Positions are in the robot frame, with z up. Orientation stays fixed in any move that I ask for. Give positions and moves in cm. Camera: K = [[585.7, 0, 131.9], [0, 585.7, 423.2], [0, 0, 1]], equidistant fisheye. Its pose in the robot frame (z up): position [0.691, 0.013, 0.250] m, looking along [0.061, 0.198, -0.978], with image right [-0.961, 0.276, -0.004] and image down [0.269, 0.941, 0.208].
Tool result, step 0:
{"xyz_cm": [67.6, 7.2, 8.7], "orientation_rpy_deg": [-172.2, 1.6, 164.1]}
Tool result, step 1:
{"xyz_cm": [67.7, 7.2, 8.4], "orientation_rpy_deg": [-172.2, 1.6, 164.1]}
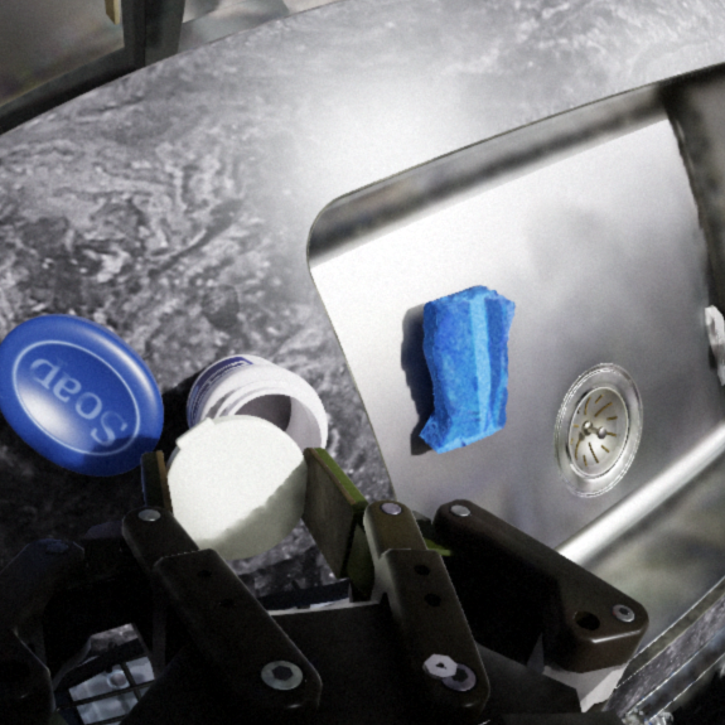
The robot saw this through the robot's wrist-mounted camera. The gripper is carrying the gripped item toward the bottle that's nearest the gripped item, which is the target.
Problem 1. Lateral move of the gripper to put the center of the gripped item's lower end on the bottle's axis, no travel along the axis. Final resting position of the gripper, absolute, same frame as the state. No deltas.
[65.9, 6.9, 8.4]
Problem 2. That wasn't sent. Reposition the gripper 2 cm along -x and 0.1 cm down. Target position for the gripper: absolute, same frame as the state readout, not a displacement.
[65.7, 7.2, 8.3]
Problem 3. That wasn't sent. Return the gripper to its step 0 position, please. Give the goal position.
[67.6, 7.2, 8.7]
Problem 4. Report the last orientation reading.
[-172.2, 1.6, 164.1]
